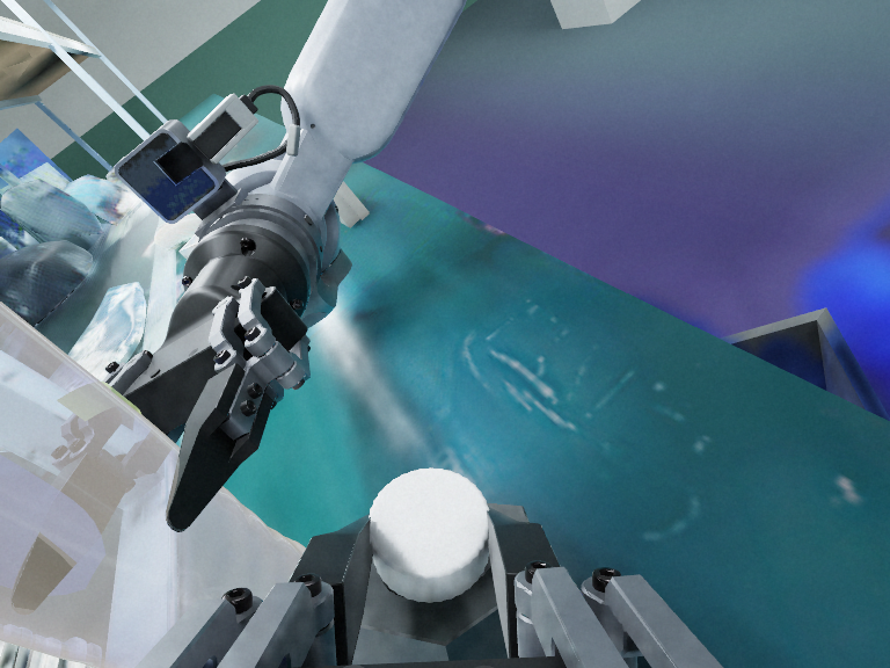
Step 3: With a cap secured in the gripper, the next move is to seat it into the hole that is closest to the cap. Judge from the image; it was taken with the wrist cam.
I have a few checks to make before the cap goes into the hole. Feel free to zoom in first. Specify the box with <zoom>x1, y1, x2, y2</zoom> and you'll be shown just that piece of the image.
<zoom>270, 408, 530, 668</zoom>
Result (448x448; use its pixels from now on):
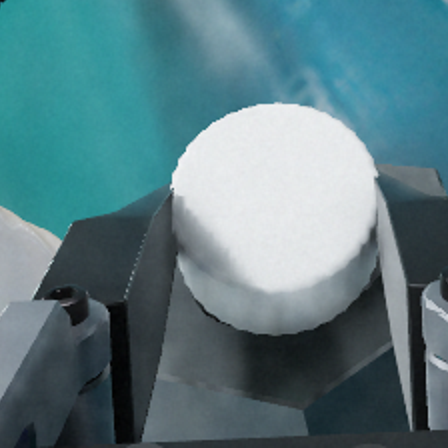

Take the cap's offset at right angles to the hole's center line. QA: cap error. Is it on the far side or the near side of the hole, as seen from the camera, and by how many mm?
Near side, 8 mm

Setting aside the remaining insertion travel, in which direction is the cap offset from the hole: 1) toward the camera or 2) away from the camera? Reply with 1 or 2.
1

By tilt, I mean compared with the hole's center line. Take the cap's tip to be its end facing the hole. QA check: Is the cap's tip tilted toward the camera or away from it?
The tip is tilted 27° away from the camera.

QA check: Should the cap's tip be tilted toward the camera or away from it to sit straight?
The tip should be tilted 27° toward the camera.

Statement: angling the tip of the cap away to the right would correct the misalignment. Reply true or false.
true

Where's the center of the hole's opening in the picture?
(289, 256)

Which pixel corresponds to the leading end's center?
(278, 234)

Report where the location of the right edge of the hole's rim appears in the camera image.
(387, 227)

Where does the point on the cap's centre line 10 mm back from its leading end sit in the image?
(275, 204)

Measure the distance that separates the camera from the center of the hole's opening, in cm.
20.3 cm

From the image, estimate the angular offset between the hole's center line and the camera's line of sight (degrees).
55 degrees

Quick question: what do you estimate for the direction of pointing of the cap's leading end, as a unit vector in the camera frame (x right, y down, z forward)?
[0.03, 0.77, 0.64]

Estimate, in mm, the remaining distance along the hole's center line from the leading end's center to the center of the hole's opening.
10 mm

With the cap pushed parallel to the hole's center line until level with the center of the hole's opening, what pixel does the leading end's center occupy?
(290, 283)

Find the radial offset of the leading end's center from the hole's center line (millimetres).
8 mm
